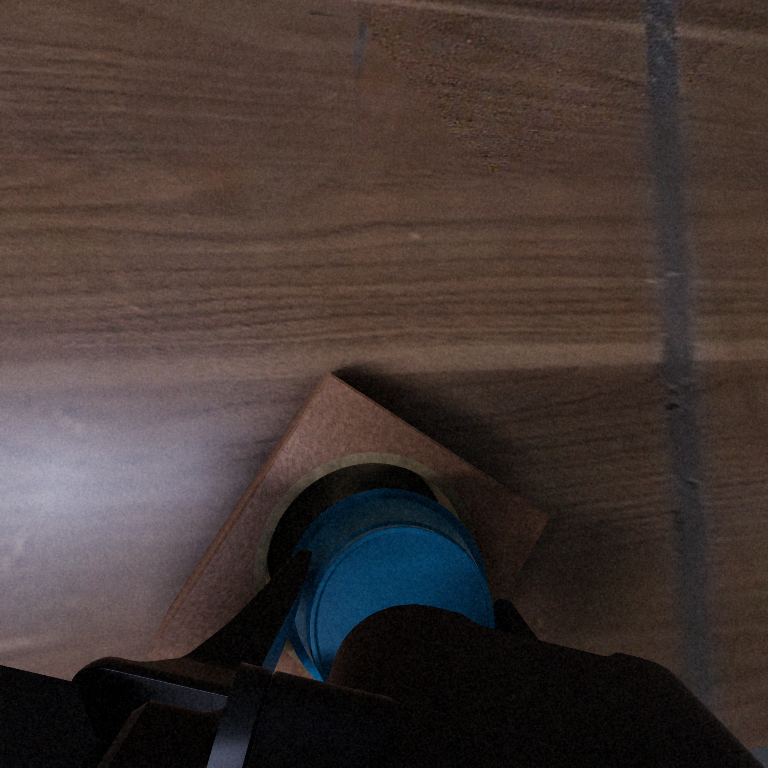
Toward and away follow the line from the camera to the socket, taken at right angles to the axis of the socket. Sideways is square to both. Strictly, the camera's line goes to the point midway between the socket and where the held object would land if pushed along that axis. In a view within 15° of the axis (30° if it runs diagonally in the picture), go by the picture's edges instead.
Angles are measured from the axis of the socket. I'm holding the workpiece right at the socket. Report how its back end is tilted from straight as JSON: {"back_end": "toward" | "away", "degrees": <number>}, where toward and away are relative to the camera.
{"back_end": "toward", "degrees": 11}
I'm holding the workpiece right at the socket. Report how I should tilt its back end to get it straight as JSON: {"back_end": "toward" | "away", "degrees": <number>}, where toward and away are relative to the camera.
{"back_end": "away", "degrees": 11}
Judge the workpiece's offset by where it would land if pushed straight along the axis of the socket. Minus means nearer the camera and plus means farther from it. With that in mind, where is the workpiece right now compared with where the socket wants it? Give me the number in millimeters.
+8.9 mm
